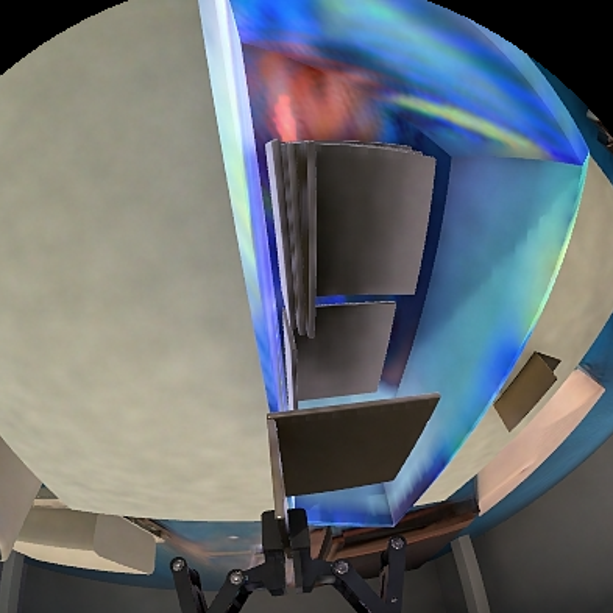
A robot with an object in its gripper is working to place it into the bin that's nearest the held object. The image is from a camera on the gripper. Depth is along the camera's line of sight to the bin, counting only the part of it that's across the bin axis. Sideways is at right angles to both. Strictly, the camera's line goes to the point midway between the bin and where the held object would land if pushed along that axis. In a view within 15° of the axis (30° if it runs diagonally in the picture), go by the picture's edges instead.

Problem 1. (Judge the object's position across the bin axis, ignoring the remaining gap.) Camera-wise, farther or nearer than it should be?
Farther
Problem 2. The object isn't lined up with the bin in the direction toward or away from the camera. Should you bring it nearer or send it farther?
Nearer
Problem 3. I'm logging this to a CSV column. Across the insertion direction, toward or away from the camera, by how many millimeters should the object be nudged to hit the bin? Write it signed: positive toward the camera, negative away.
8
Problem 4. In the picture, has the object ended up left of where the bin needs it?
Yes
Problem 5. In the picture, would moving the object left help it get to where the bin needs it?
No
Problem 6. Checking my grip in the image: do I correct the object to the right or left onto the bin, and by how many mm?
Right, 31 mm
